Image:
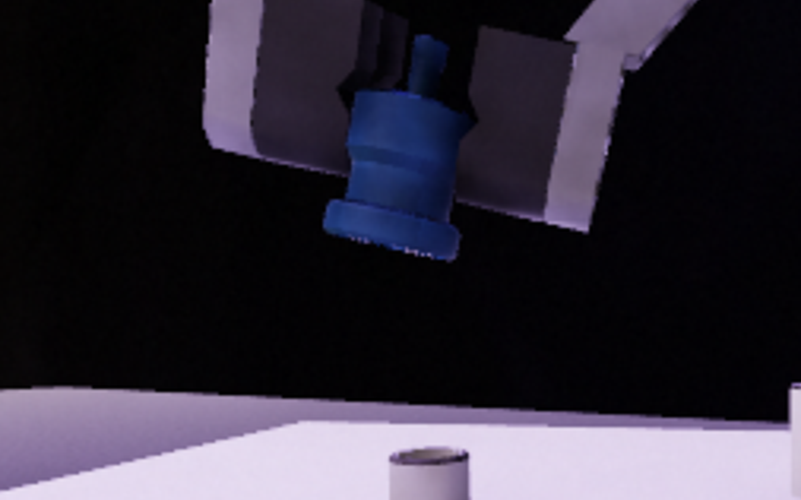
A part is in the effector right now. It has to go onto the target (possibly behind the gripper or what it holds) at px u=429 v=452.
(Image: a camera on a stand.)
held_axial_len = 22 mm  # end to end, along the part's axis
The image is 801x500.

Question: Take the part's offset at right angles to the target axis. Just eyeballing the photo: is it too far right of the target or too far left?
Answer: It's too far left.
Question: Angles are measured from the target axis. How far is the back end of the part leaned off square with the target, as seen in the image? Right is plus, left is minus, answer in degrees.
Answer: 13°
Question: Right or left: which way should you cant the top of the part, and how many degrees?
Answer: Left, 13 degrees
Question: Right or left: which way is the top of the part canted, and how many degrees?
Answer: Right, 13 degrees
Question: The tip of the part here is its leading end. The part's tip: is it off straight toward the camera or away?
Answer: Away, by 3°.
